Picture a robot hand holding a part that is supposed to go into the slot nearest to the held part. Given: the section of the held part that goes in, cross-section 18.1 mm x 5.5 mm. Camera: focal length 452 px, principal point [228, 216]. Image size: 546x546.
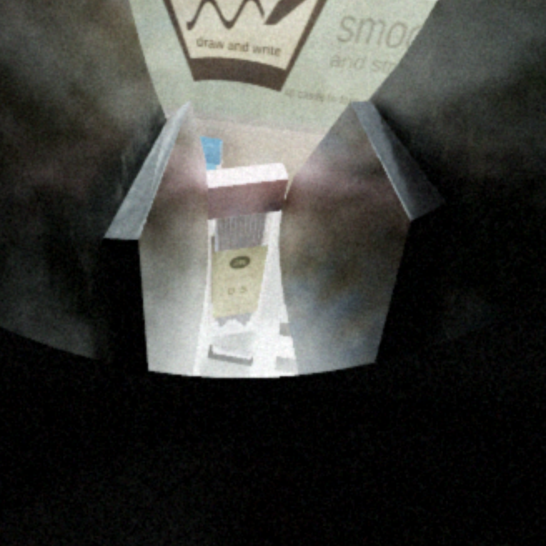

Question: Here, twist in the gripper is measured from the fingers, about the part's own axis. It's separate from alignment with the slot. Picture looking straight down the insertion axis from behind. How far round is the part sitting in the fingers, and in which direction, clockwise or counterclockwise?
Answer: 12° counterclockwise
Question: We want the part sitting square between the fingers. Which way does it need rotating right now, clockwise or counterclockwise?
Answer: It needs rotating clockwise, by 12°.
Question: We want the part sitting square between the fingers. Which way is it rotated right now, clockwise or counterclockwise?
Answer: Right now it's rotated counterclockwise, by 12°.
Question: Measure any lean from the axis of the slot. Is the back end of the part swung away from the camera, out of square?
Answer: Yes
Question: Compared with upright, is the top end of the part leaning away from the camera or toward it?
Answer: away
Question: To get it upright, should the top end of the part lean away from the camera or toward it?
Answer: toward
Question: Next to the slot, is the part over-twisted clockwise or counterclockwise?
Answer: counterclockwise
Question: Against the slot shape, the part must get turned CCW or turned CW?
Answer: CW
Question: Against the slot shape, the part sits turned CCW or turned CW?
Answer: CCW
